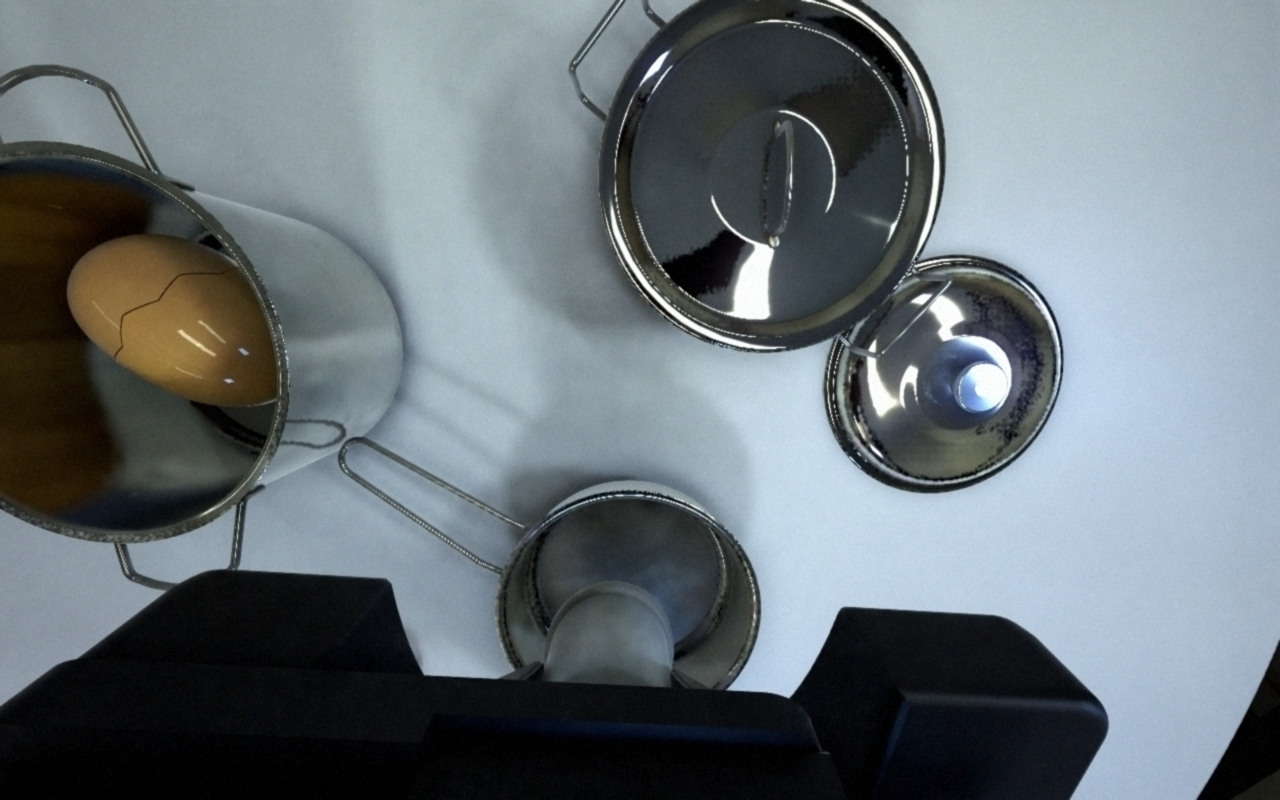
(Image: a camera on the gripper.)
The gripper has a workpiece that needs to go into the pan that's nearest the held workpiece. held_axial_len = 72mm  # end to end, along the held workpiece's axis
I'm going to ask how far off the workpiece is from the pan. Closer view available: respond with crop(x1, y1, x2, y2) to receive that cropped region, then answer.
crop(350, 250, 900, 800)
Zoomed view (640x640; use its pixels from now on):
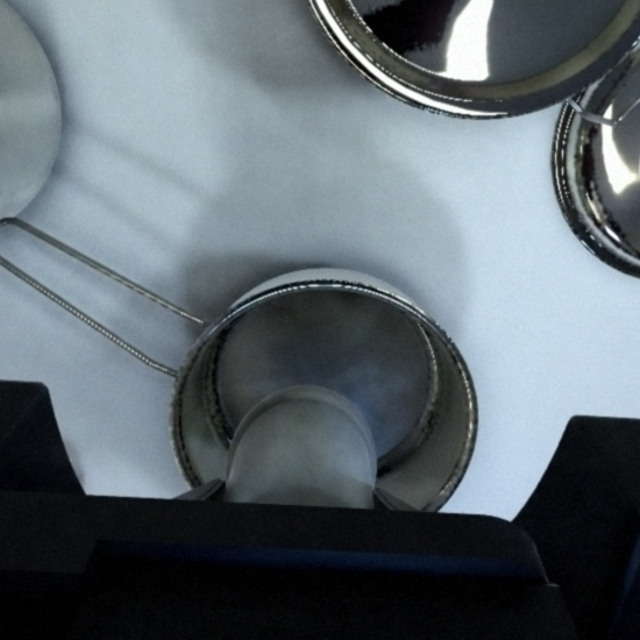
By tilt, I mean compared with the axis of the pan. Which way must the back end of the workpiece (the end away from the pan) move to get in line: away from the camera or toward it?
Away from the camera
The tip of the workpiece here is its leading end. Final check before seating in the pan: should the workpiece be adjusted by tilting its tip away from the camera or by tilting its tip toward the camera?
It should be adjusted by tilting its tip 13° toward the camera.
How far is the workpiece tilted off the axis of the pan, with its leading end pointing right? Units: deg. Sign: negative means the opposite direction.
-1
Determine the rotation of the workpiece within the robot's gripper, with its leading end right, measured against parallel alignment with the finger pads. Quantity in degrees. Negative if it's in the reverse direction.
0
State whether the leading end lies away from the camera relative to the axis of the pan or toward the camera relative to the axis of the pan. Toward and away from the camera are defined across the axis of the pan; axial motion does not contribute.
away
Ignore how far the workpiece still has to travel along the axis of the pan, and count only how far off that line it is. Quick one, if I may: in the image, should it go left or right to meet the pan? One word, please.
right
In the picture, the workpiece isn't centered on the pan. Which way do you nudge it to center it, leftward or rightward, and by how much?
Rightward, 7 mm
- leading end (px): (302, 460)
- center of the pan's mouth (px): (324, 426)
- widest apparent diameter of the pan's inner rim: 292 px
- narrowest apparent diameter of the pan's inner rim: 261 px
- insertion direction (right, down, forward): [-0.02, -0.18, 0.98]
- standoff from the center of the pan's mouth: 6 mm
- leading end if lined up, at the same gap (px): (324, 439)
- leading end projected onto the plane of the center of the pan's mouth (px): (303, 446)
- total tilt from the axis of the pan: 13°
